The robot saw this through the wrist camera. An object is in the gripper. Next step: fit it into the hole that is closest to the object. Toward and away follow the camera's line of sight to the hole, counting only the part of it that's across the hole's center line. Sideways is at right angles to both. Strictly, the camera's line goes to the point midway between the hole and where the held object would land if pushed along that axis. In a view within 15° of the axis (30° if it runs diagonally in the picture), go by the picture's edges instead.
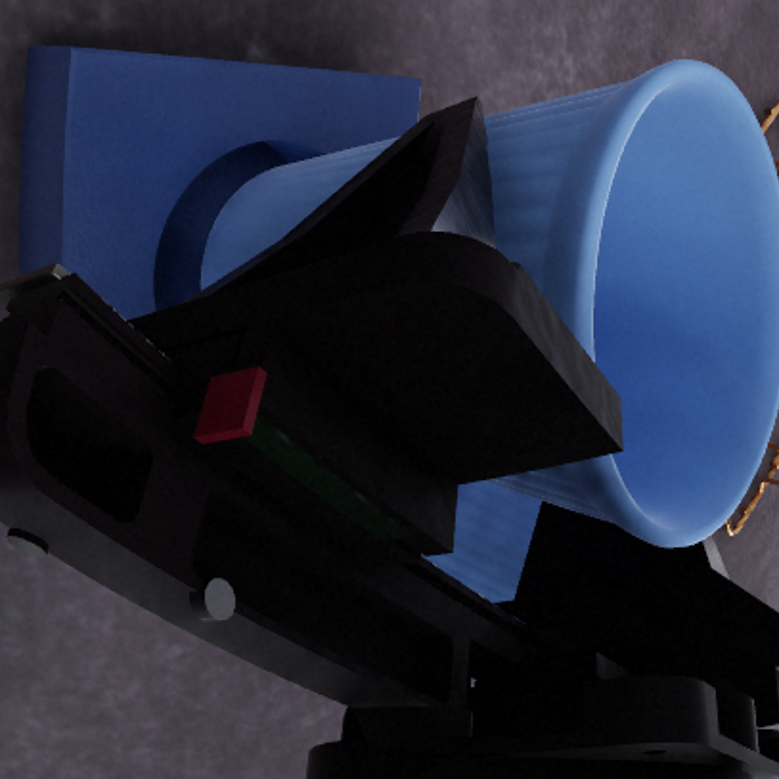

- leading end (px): (294,282)
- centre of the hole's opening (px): (272,272)
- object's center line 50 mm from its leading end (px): (456,294)
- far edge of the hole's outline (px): (364,307)
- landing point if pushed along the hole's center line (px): (280,277)
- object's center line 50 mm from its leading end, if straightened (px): (441,337)
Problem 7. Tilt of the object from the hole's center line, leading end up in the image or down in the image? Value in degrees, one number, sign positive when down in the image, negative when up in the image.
10
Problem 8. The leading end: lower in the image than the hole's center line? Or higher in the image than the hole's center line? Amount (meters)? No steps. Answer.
0.000 m
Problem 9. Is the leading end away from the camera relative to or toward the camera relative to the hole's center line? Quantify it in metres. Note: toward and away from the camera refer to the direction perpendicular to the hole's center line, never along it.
away, 0.003 m
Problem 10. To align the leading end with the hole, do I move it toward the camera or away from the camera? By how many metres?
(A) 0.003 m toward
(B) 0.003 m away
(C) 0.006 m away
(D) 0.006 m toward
A
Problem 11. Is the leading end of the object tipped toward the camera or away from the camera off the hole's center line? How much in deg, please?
toward, 1°
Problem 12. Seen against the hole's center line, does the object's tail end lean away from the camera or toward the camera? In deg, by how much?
away, 1°
